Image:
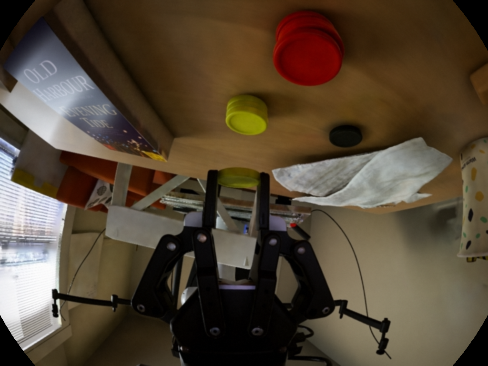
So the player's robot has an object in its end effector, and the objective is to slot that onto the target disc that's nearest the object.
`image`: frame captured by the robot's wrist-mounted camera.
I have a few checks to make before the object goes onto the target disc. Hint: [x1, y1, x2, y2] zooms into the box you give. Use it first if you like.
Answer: [190, 80, 300, 190]
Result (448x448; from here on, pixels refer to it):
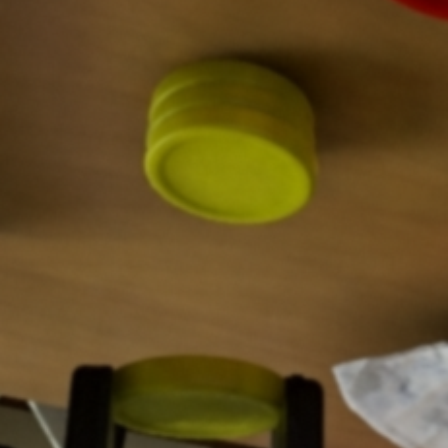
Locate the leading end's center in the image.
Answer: [197, 385]
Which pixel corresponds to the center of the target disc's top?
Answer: [229, 180]
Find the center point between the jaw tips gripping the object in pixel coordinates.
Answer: [198, 388]
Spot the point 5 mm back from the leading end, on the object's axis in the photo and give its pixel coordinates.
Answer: [196, 413]
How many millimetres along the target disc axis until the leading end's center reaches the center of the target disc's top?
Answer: 38.3 mm
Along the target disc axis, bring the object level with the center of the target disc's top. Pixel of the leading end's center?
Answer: [228, 197]
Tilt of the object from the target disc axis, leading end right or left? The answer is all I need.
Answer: left
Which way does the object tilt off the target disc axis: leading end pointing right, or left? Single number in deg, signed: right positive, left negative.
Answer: -6.8
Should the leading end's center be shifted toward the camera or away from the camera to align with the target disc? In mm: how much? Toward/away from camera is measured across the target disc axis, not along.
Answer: toward, 5.7 mm
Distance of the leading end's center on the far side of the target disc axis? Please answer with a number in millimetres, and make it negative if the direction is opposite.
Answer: 5.7
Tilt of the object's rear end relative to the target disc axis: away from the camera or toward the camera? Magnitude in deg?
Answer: away, 0.2°
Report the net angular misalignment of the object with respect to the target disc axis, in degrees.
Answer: 6.8°
